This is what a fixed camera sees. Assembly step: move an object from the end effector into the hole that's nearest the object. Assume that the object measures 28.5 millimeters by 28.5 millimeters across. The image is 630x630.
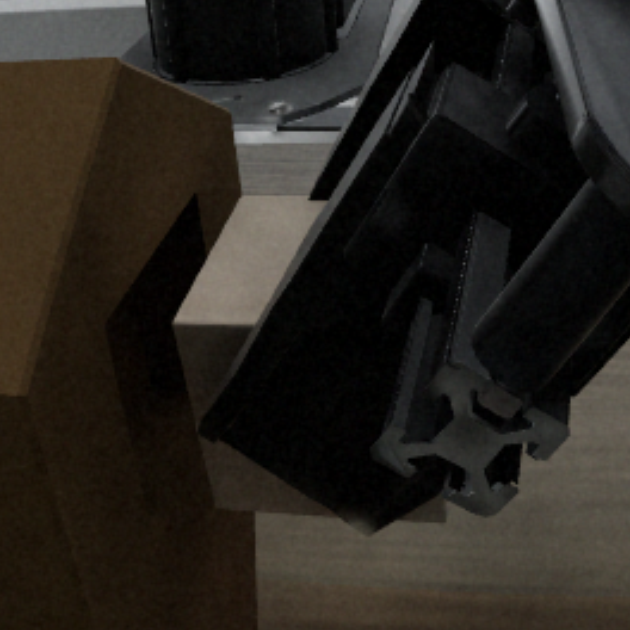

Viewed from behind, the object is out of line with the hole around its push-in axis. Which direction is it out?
Counterclockwise
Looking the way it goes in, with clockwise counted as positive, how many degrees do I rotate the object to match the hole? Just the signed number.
+3
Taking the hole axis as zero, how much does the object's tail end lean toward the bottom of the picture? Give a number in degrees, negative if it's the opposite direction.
0
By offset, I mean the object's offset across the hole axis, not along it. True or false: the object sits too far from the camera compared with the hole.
True
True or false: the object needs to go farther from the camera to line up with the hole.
False
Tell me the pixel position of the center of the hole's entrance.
(175, 365)
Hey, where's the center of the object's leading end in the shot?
(227, 349)
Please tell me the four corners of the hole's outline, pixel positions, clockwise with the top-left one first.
(196, 190), (229, 395), (155, 548), (104, 324)
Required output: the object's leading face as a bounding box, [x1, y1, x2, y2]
[170, 194, 271, 510]
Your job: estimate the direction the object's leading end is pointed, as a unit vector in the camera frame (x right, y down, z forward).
[-0.96, 0.01, 0.27]
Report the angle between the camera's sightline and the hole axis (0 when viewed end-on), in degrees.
70
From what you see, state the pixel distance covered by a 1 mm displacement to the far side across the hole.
2.8
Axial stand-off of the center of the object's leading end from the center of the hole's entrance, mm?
4.8 mm
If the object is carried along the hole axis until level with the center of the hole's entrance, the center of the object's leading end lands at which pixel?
(191, 347)
